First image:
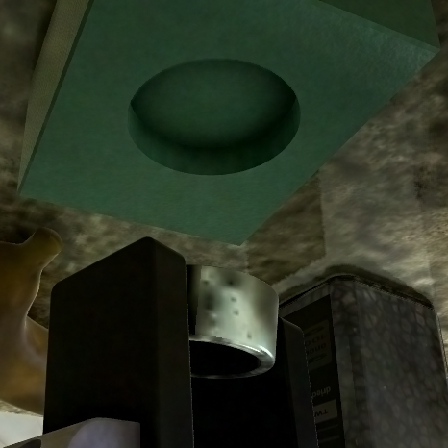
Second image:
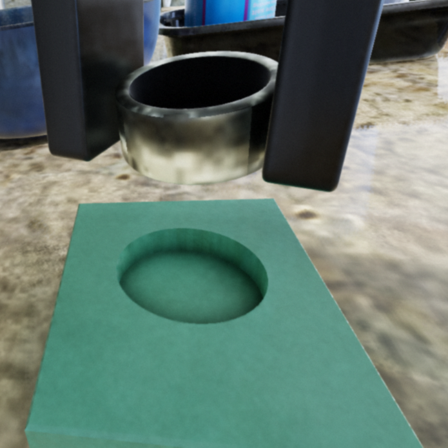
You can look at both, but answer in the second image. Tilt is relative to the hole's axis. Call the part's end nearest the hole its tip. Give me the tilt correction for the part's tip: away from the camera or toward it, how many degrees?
Toward the camera, 7.6°
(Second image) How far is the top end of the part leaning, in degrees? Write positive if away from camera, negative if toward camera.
-7.6°
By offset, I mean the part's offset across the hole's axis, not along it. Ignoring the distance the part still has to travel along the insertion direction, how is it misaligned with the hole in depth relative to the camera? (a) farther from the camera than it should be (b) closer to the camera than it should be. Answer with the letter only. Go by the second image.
b
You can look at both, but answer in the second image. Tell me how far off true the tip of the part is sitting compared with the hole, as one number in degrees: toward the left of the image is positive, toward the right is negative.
-2.3°
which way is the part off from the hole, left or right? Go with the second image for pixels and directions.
right
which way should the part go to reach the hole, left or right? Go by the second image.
left
